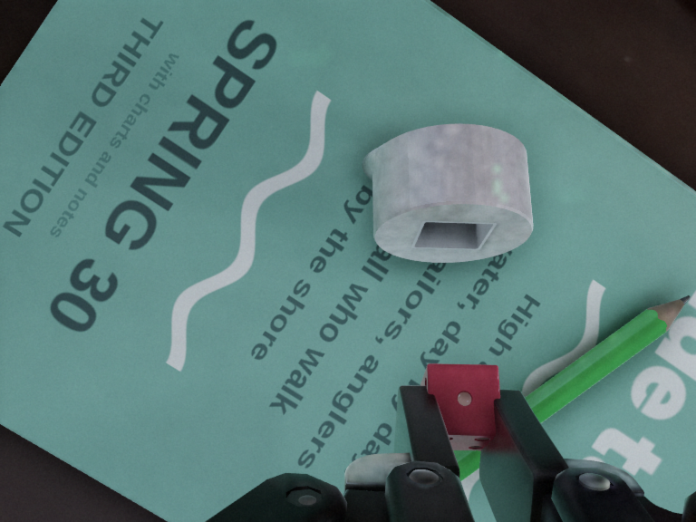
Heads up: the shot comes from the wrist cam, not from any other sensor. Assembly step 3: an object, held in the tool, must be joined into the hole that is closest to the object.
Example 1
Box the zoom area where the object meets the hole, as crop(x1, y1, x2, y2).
crop(270, 102, 690, 522)
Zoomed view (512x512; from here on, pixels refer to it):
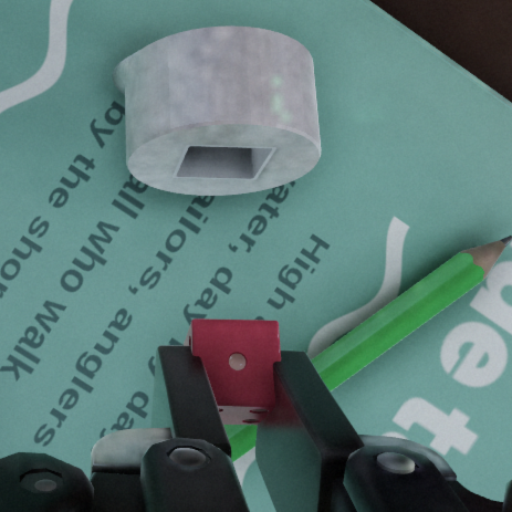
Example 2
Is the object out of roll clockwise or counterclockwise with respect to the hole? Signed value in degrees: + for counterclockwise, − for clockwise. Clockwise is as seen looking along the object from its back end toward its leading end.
3
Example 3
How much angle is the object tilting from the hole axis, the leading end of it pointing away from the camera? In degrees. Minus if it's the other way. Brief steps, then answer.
Leading end at [229, 331]
10 mm back along its center line: [231, 388]
If it were straight, that would be at [231, 389]
The difference has a component of 0.9 px toward the camera
At about 0.88 px/mm, that's 0.9 / 0.88 = 1.0 mm
Its back end leans asin(1.0 / 10) = 6° that way, so its leading end points away from the camera
Answer: 6
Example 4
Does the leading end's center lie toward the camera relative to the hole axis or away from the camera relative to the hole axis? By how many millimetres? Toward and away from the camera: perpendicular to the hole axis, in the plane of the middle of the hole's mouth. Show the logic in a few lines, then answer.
Leading end at [229, 331], hole at [222, 163]
Gap along the axis ≈ 34.1 mm
Pushed straight in, it lands at [219, 152]
Its miss has a component of 10.6 px toward the camera
Scale that way ≈ 1.97 px/mm
Offset = 10.6 / 1.97 = 5.4 mm
Answer: Toward, 5.4 mm
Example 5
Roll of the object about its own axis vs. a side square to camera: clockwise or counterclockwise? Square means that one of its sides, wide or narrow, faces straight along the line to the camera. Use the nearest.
Clockwise
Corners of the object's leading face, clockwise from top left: [191, 317], [278, 319], [263, 344], [182, 343]
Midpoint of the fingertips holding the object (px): [226, 401]
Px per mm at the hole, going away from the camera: 1.9
